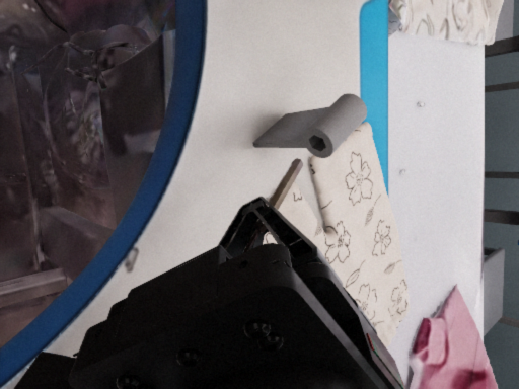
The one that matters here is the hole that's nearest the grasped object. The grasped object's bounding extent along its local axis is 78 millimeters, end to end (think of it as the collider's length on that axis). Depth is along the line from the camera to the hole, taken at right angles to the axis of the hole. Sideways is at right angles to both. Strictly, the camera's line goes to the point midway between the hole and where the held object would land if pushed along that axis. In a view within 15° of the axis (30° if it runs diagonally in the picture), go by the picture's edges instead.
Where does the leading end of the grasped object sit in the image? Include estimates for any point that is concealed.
(298, 161)
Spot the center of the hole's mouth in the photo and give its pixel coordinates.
(317, 143)
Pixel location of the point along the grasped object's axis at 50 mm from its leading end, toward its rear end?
(258, 230)
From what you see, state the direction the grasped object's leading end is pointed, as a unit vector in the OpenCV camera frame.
[0.45, -0.73, 0.52]
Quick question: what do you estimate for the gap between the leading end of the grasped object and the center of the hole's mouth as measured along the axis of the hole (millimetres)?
21 mm
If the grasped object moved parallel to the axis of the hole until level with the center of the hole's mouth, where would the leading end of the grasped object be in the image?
(318, 141)
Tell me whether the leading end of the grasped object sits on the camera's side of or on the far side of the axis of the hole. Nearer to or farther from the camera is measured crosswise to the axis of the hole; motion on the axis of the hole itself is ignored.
Camera's side
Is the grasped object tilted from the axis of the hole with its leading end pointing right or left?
Left
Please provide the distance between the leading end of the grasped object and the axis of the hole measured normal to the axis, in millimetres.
2 mm
